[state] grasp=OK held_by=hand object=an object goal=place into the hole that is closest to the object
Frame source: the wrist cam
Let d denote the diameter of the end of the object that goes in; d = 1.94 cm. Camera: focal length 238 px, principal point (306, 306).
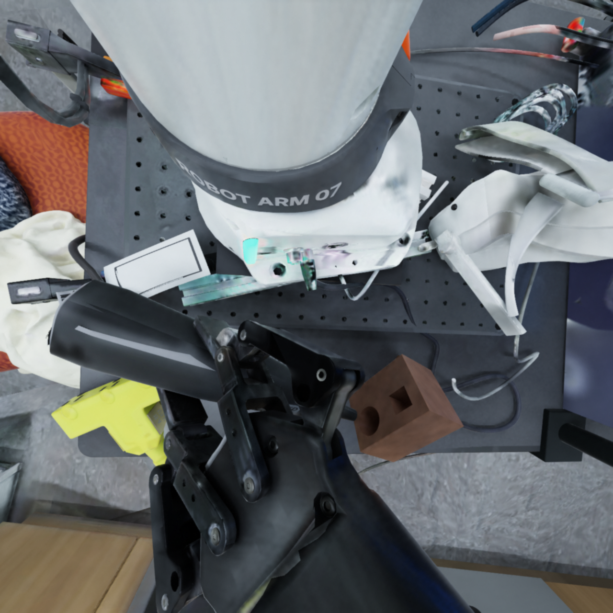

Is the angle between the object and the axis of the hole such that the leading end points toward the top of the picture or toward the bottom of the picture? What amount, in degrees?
1 degree up
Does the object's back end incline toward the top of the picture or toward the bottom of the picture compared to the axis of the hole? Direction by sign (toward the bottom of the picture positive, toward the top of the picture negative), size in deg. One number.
1
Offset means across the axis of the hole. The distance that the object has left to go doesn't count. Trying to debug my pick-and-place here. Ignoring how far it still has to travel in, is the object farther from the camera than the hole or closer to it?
Farther
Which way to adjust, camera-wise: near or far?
Near.
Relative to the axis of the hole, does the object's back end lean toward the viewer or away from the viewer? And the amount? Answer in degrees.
1 degree toward
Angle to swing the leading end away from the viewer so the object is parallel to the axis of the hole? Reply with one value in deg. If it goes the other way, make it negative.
-1
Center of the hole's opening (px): (368, 420)
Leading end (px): (353, 415)
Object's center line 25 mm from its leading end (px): (332, 407)
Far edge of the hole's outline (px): (359, 417)
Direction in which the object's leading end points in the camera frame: [0.81, 0.43, 0.39]
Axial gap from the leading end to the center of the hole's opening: 16 mm
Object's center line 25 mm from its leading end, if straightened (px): (332, 407)
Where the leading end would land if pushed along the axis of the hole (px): (366, 419)
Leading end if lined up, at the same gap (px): (355, 415)
